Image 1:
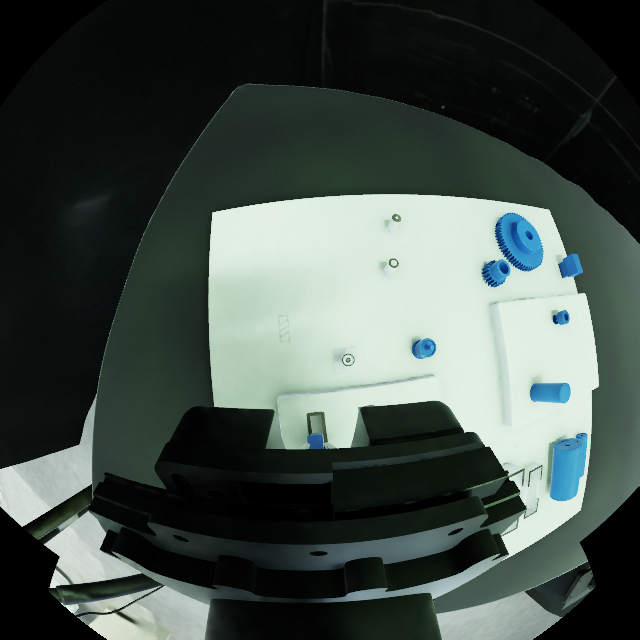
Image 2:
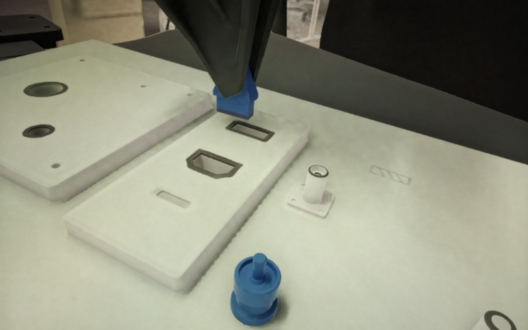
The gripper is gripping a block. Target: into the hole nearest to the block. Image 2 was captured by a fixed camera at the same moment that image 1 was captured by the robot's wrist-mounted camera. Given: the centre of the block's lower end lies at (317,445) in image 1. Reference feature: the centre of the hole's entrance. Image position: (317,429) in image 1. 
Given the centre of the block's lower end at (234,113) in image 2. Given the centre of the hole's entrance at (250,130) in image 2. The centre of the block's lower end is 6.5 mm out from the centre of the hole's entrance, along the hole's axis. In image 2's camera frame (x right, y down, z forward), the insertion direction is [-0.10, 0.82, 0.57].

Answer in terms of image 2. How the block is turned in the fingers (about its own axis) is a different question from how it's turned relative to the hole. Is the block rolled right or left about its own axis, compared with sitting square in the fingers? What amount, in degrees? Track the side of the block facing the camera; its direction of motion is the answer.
7 degrees right
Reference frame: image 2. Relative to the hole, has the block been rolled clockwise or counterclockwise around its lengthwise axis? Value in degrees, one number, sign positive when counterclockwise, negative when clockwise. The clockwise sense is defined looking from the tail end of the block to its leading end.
3
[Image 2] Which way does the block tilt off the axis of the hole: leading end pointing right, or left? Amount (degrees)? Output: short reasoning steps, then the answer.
Leading end at (234,113)
10 mm back along its center line: (235,95)
If it were straight, that would be at (236,95)
The difference has a component of 0.5 px left
At about 1.97 px/mm, that's 0.5 / 1.97 = 0.3 mm
Its tail end leans asin(0.3 / 10) = 2° that way, so its leading end points right
So: 2 degrees right
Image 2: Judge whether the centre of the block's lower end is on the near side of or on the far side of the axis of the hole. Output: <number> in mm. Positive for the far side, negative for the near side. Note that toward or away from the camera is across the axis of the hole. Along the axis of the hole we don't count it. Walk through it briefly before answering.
Image 2: leading end at (234,113), hole at (250,130)
Image 1: leading end at (317,445), hole at (317,429)
Let g be the gap along the axis, d the offset away from image 2's camera, and s the offset to the right in image 2
s ≈ -8.7 mm
In image 2 it looks 8.2 mm out along the axis: 0.87 g + 0.49 d + 0.01 s = 8.2
In image 1 it looks 0.5 mm across the axis (right is positive): -0.82 d - 0.57 s = 0.5
Solving: g = 6.5 mm, d = 5.4 mm
So: 5.4
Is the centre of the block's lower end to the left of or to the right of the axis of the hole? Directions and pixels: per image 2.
left
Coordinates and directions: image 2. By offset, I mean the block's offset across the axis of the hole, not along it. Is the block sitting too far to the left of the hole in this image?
Yes
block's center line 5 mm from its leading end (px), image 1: (317,448)
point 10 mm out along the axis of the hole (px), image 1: (317,432)
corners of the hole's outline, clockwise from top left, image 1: (310,416), (321,415), (324,442), (313,443)
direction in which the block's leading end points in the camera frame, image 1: [-0.01, 0.17, 0.99]
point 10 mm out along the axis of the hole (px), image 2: (251,113)
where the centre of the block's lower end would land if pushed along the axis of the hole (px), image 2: (234,124)
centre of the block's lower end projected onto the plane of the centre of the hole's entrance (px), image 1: (317,443)
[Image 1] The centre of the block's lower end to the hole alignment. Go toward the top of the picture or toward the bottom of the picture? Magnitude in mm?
10.3 mm up
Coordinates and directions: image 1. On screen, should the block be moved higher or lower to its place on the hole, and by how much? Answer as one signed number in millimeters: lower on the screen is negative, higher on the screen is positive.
+10.3 mm
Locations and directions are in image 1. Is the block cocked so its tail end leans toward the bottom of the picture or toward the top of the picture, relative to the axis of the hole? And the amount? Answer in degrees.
1 degree down
